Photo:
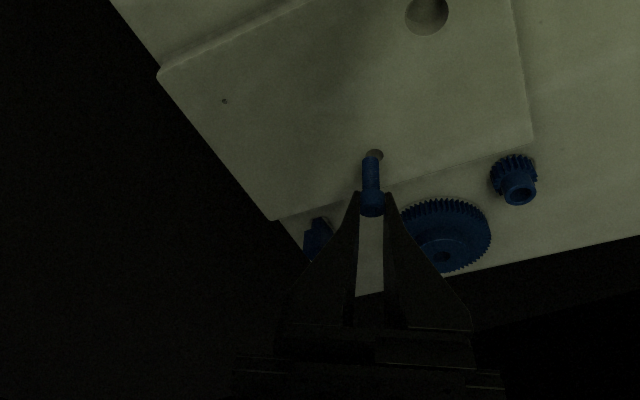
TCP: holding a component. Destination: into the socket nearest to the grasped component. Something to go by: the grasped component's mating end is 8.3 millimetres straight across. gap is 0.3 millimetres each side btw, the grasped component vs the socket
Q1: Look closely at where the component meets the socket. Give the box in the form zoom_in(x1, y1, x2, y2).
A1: zoom_in(300, 120, 420, 240)
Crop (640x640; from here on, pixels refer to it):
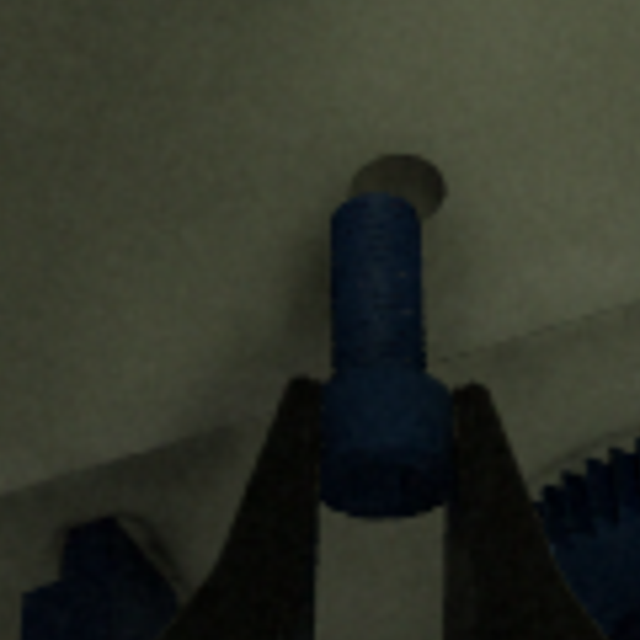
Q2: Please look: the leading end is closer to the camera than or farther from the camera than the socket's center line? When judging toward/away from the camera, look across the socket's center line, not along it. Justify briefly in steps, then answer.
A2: Leading end at (375, 220), socket at (397, 193)
Gap along the axis ≈ 10.1 mm
Pushed straight in, it lands at (371, 152)
Its miss has a component of 42.2 px closer to the camera
Scale that way ≈ 8.29 px/mm
Offset = 42.2 / 8.29 = 5.1 mm
Answer: closer
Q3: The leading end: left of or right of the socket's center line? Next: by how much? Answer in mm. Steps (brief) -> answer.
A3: Leading end at (375, 220), socket at (397, 193)
Gap along the axis ≈ 10.1 mm
Pushed straight in, it lands at (371, 152)
Its miss has a component of 23.0 px left
Scale that way ≈ 10.59 px/mm
Offset = 23.0 / 10.59 = 2.2 mm
Answer: left, 2.2 mm
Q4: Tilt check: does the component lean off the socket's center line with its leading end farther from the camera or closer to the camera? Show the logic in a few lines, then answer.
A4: Leading end at (375, 220)
20 mm back along its center line: (382, 404)
If it were straight, that would be at (383, 370)
The difference has a component of 38.7 px farther from the camera
At about 8.43 px/mm, that's 38.7 / 8.43 = 4.6 mm
Its rear end leans asin(4.6 / 20) = 13° that way, so its leading end points closer to the camera
Answer: closer
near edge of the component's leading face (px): (373, 192)
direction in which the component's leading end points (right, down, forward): [0.03, -0.85, 0.53]
